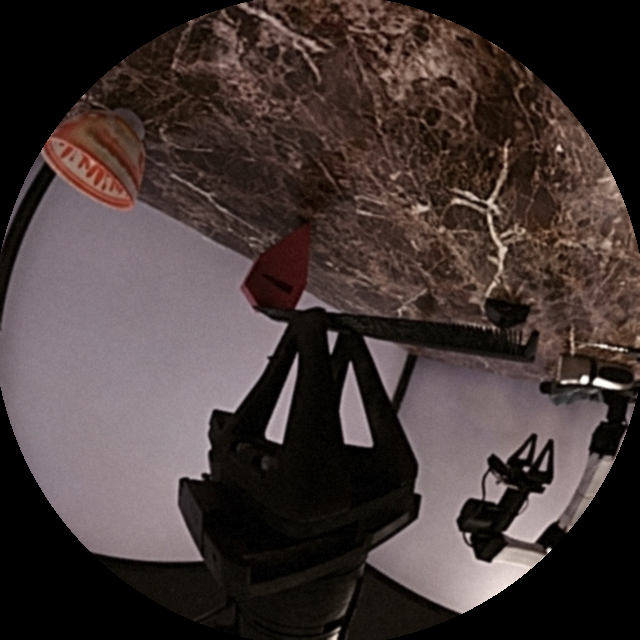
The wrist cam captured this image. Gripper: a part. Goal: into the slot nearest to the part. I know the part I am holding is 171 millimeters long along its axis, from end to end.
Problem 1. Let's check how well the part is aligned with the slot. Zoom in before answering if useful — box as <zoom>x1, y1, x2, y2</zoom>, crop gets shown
<zoom>200, 240, 320, 360</zoom>
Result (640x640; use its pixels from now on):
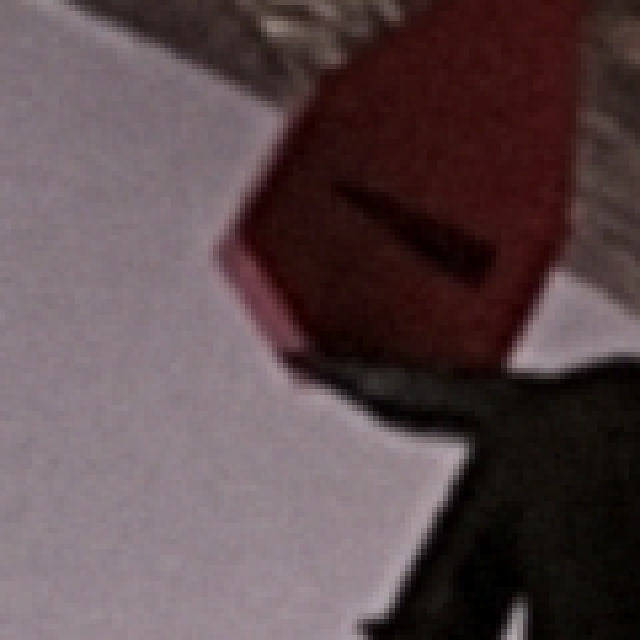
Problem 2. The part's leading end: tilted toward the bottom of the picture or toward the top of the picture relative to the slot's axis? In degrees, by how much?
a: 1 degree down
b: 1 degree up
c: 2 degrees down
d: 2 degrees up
d
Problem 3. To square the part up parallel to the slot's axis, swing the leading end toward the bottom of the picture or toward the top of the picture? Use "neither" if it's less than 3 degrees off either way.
neither
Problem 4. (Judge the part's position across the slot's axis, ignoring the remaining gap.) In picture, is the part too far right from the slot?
No
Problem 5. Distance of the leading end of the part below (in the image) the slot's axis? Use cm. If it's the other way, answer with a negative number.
2.51
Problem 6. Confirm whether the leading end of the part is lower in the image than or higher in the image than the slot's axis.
Lower
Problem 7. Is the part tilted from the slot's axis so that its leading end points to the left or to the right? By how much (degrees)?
Left, 9 degrees
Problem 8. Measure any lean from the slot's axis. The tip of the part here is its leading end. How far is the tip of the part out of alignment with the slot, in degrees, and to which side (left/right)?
9 degrees, left
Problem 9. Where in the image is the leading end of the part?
(344, 390)
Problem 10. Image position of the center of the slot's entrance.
(413, 227)
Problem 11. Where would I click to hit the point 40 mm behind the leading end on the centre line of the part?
(468, 404)
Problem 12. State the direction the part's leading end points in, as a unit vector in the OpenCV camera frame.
[-0.59, -0.07, 0.80]
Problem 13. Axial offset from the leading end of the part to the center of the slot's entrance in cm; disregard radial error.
Hard to tell at this size: about 0.00 to 1.90 cm. A closer look would settle it.
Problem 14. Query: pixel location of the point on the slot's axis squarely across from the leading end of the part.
(417, 226)
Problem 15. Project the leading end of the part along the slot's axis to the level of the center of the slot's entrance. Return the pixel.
(340, 390)
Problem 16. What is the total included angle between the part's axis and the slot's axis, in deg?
10 degrees
